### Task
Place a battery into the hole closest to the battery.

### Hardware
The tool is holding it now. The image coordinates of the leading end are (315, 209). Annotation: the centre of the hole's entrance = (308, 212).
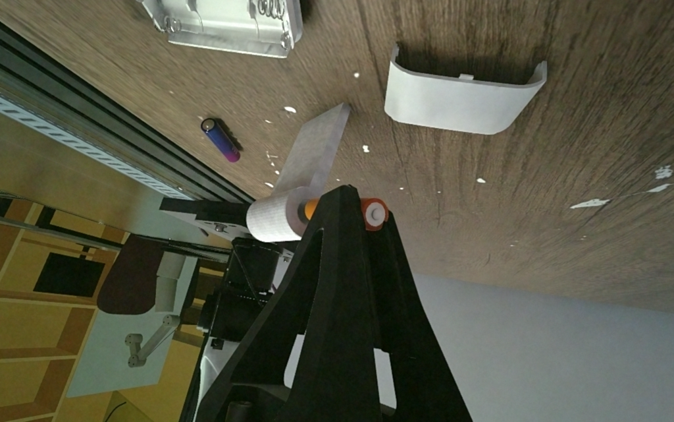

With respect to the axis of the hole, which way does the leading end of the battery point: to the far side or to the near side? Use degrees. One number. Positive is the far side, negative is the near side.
11

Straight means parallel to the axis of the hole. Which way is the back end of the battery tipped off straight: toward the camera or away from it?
The back end is tipped toward the camera.

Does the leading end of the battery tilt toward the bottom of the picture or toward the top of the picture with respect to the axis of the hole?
Up
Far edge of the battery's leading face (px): (326, 208)
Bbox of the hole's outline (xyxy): [297, 199, 318, 225]
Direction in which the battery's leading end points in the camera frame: [-0.48, -0.03, 0.88]
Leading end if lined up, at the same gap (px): (315, 211)
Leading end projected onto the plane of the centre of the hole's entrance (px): (308, 211)
